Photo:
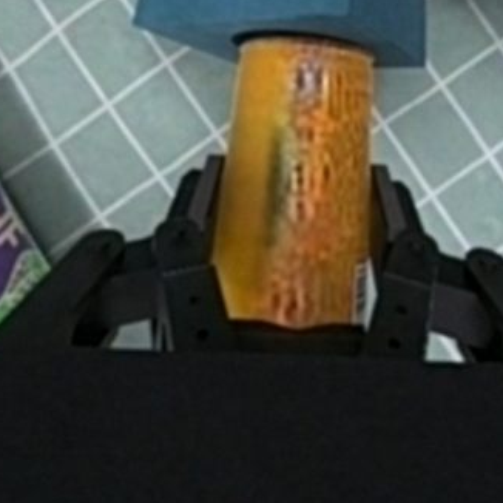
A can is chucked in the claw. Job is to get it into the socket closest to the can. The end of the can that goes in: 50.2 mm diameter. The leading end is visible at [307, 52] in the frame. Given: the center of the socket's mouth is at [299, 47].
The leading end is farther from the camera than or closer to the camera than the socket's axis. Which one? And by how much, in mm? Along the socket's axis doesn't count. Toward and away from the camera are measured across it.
Unclear from this view: somewhere between 10.0 mm closer and 2.0 mm farther. I'd look again from closer, or from another side.
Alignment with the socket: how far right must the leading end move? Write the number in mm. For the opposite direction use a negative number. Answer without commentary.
-3.1
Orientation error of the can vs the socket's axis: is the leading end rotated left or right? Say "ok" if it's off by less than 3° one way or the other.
ok
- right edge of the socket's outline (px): [367, 55]
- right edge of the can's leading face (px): [373, 57]
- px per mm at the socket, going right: 2.6
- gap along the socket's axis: 1.4 mm
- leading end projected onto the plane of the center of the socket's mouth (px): [307, 48]
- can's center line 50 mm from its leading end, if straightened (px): [291, 202]
